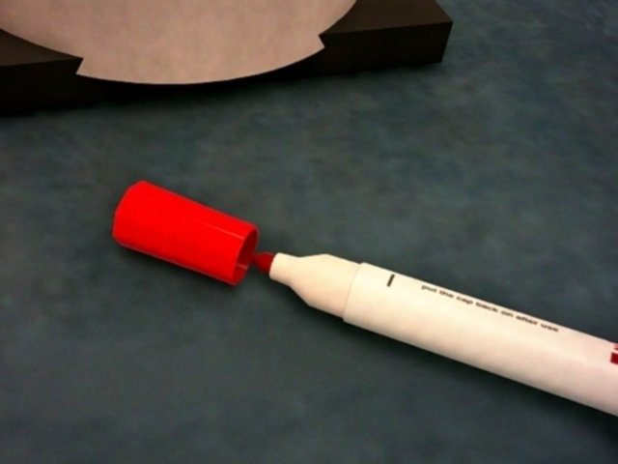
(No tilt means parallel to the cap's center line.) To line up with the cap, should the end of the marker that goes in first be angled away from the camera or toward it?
toward
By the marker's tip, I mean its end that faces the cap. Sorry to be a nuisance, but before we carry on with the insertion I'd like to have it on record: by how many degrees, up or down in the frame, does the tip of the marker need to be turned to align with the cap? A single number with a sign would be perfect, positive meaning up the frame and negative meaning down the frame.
+2°
